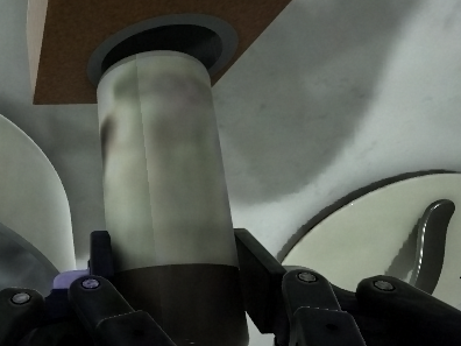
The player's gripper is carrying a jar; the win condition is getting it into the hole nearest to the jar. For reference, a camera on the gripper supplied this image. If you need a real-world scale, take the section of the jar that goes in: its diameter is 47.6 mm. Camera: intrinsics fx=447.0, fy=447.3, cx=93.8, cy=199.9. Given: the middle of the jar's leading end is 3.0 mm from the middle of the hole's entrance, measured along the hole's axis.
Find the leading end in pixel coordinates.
(151, 82)
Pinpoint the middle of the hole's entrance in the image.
(160, 62)
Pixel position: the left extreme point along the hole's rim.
(101, 74)
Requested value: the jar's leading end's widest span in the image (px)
110
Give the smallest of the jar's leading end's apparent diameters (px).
60
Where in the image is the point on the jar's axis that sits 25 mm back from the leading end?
(156, 136)
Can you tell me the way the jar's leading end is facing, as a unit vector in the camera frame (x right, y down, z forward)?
[-0.03, -0.95, 0.30]
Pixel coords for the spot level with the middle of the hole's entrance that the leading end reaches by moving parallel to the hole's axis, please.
(150, 75)
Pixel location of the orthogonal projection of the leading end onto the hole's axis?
(161, 68)
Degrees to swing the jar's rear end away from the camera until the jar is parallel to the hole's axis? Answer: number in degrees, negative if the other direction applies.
5
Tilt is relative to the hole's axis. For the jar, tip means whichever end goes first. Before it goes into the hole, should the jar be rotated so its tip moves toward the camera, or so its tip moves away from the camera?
It should be rotated so its tip moves toward the camera.
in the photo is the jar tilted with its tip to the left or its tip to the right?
right
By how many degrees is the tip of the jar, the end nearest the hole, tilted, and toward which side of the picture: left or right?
4° to the right
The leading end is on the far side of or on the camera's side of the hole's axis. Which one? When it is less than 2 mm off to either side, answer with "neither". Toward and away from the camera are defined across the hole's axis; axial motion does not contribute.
Far side
